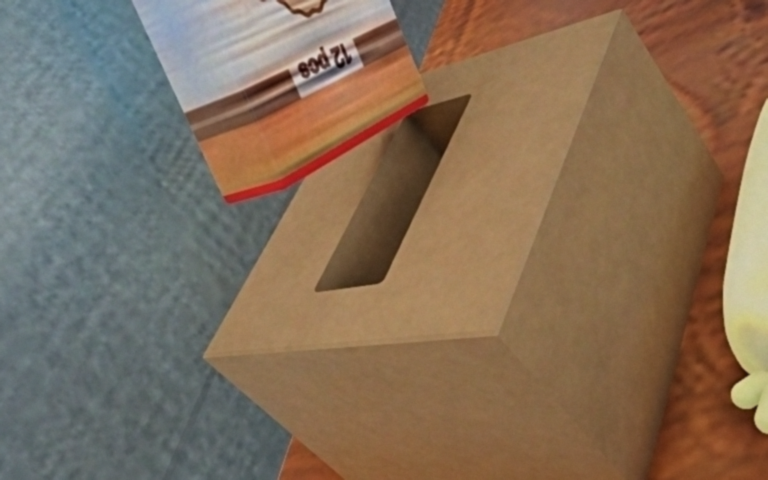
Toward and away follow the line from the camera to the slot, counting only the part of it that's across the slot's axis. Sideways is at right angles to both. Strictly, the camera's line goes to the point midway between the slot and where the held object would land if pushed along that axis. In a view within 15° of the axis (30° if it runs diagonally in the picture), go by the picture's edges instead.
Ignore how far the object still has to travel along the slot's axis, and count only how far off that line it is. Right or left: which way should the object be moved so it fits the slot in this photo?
right

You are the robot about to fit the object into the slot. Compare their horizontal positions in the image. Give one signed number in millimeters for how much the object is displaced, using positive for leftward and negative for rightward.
+4 mm

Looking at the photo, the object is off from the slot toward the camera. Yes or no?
No

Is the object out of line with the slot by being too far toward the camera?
No

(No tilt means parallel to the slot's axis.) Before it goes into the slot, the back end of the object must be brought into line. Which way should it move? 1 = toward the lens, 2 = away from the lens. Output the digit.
1

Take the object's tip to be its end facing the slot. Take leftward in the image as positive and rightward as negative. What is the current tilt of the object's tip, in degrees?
18°
